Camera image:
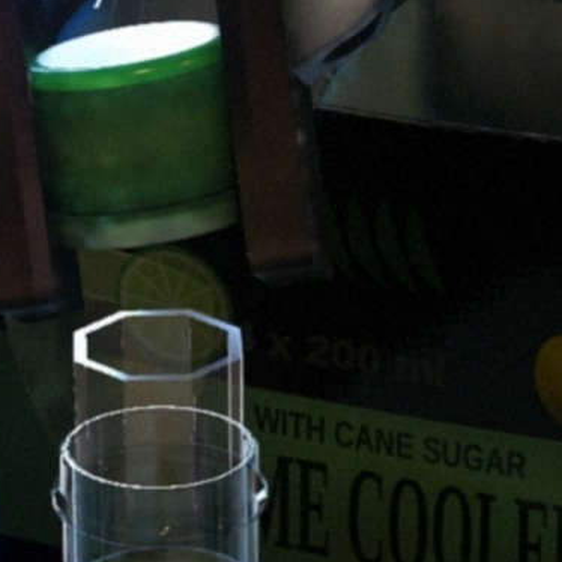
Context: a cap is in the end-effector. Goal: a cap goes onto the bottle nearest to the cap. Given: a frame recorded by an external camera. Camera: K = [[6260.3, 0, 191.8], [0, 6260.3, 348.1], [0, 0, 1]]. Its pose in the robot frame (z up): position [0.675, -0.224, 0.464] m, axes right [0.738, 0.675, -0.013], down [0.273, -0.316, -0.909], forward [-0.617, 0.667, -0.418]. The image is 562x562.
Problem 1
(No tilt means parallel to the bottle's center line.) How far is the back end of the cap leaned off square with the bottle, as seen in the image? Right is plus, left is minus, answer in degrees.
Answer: -9°
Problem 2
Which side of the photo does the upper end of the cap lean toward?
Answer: The left.
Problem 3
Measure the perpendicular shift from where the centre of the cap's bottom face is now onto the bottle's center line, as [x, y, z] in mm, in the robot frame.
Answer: [-0.1, -0.1, 0.0]
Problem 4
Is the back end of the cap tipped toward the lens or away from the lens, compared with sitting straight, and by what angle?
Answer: Away from the lens, 10°
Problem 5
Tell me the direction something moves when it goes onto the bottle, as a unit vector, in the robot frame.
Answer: [0.00, 0.00, -1.00]
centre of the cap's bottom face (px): (156, 219)
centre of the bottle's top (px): (157, 344)
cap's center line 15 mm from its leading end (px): (135, 92)
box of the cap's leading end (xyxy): [46, 188, 267, 250]
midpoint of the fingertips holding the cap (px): (166, 299)
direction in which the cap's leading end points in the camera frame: [0.16, 0.96, 0.24]
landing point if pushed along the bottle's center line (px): (158, 344)
